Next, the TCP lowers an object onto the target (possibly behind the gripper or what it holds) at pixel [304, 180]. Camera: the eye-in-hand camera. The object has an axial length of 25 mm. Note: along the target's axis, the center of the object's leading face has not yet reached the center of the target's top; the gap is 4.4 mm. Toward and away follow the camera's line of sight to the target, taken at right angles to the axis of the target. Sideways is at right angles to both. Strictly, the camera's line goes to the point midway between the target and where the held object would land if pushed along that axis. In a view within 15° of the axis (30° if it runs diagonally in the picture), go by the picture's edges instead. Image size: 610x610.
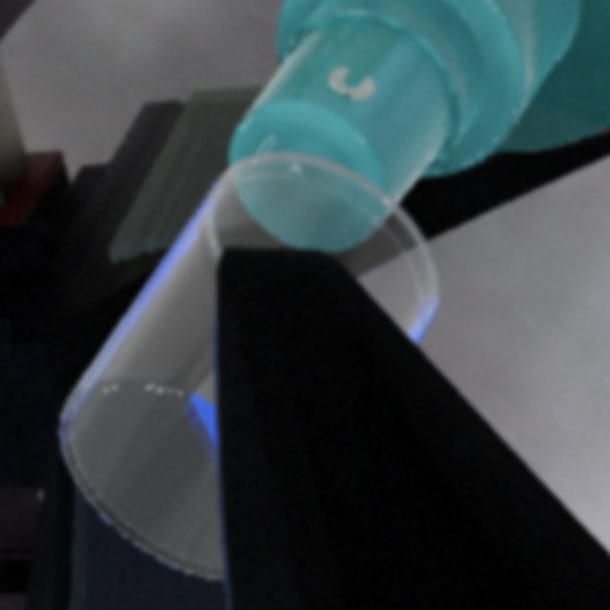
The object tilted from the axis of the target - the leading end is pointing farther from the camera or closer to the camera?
closer

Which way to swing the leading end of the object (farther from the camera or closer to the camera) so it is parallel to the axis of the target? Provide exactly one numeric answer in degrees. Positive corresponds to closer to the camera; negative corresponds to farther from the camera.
-8

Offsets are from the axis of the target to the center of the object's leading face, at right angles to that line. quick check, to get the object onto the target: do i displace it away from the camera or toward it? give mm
toward the camera, 1.6 mm

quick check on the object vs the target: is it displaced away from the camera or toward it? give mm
away from the camera, 1.6 mm

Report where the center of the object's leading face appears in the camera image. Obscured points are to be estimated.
[320, 253]

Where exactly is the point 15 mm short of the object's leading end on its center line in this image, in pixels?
[238, 384]

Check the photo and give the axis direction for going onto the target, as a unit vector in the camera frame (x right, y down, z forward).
[0.39, -0.37, 0.85]

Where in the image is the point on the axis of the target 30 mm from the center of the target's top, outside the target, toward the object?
[135, 403]

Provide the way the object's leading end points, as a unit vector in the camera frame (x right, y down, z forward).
[0.41, -0.49, 0.77]

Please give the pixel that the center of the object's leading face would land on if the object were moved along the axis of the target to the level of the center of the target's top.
[339, 225]

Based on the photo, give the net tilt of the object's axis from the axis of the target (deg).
8
